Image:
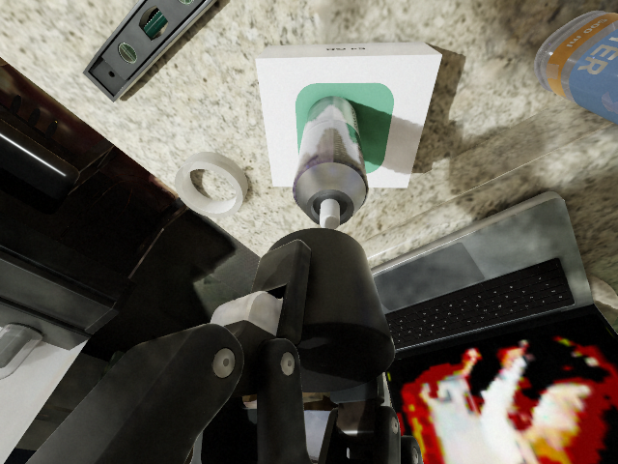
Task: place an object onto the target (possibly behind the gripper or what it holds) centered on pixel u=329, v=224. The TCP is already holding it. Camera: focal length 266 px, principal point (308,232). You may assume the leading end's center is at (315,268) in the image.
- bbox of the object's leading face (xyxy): [262, 227, 366, 300]
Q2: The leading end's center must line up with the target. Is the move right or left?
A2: right
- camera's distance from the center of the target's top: 15.8 cm
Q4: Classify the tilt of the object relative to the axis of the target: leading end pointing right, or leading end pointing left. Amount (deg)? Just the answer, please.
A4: 6.6 degrees left
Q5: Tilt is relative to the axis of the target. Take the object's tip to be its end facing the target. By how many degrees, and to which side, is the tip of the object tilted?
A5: 6.6° to the left
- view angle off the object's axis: 46.4 degrees
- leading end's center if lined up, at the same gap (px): (329,270)
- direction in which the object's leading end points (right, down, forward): [-0.05, -0.62, 0.78]
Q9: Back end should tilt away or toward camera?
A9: away
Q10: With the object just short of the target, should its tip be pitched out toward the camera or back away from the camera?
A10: Out toward the camera
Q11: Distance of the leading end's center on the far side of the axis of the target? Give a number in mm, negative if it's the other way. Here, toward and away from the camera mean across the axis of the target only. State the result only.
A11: -1
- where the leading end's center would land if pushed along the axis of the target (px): (317,222)
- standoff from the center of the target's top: 34 mm
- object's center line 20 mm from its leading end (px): (318,302)
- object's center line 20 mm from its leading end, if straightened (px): (313,304)
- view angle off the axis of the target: 41.2 degrees
